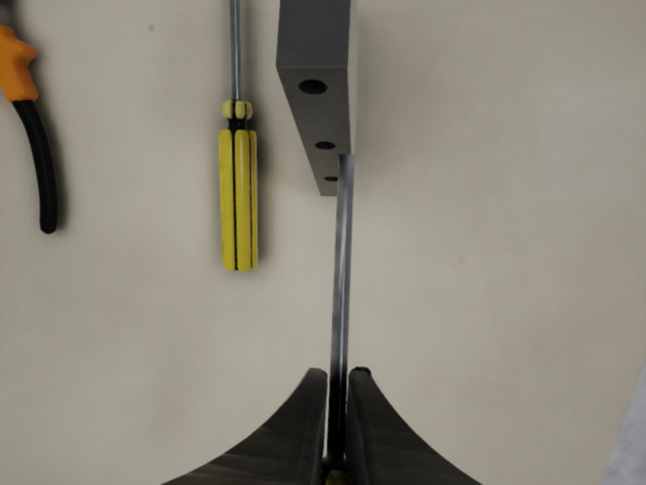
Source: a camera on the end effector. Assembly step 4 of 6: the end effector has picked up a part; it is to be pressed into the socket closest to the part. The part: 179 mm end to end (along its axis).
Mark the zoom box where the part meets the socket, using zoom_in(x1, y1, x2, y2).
zoom_in(310, 120, 430, 240)
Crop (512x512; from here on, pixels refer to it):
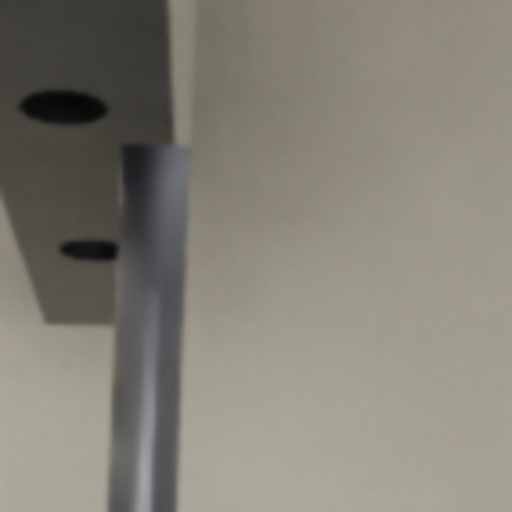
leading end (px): [155, 147]
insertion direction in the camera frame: [0.05, -0.99, 0.14]
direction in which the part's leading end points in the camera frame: [0.04, -0.99, 0.16]
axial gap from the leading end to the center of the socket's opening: 2.9 mm
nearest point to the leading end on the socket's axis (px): [62, 145]
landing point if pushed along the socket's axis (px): [156, 109]
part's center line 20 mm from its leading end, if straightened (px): [144, 412]

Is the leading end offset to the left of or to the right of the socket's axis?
right

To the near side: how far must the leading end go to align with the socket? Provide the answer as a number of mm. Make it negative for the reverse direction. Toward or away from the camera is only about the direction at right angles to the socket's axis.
-0.4
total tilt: 1 degree
